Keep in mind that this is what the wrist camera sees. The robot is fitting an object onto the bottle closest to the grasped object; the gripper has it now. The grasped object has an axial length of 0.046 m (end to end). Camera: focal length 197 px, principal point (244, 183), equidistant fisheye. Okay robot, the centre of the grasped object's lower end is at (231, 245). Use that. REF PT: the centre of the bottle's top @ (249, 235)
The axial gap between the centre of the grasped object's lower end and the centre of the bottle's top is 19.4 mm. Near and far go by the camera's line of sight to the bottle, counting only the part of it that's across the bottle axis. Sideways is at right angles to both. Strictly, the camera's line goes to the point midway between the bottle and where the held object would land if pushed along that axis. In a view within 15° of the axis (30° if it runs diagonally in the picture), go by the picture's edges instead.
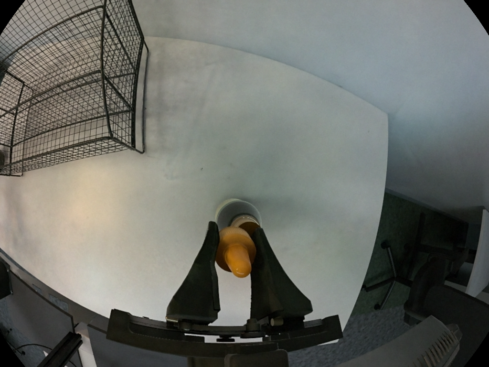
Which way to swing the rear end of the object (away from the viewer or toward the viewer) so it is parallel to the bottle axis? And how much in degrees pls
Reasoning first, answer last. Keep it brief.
Leading end at (231, 245)
30 mm back along its center line: (238, 260)
If it were straight, that would be at (236, 257)
The difference has a component of 4.1 px away from the viewer
At about 1.45 px/mm, that's 4.1 / 1.45 = 2.8 mm
Its rear end leans asin(2.8 / 30) = 5° that way, so its leading end points toward the viewer
Answer: 5° toward
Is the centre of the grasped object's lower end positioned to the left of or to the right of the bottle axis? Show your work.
Leading end at (231, 245), bottle at (249, 235)
Gap along the axis ≈ 19.4 mm
Pushed straight on, it lands at (229, 239)
Its miss has a component of 18.7 px to the left
Scale that way ≈ 1.13 px/mm
Offset = 18.7 / 1.13 = 16.5 mm
Answer: left
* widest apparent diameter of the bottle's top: 28 px
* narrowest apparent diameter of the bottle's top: 27 px
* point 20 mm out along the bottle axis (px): (253, 240)
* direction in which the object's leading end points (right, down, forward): [-0.20, -0.04, 0.98]
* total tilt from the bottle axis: 5°
